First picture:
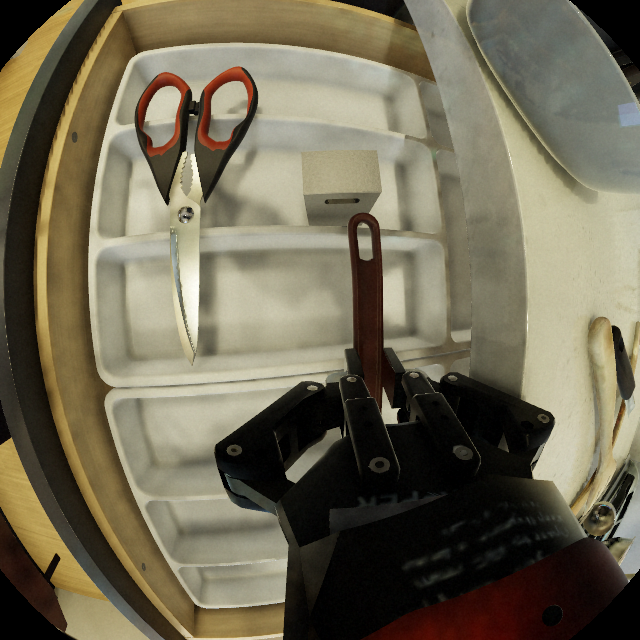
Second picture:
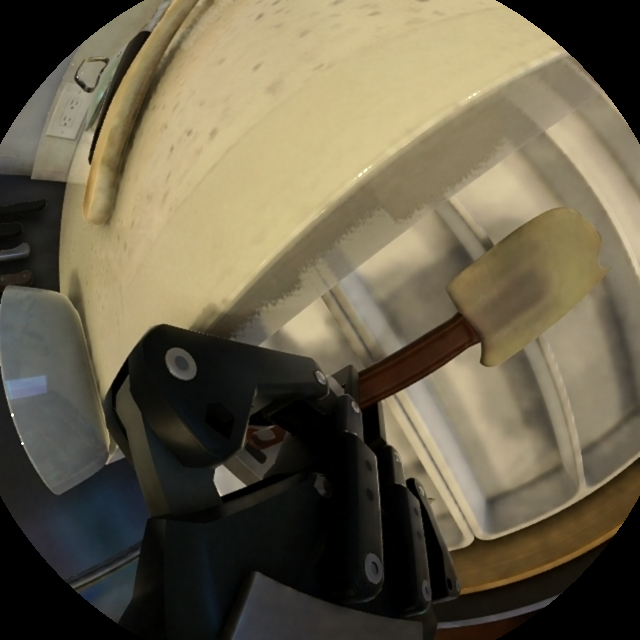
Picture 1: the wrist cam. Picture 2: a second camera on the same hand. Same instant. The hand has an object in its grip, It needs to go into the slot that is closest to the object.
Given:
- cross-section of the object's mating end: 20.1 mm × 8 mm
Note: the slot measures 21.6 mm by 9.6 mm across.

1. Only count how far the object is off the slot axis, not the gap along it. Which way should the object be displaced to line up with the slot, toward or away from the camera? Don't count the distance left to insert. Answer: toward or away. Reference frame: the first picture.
toward
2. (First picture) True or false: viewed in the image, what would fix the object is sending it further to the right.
False
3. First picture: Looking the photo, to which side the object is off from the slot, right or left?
Right
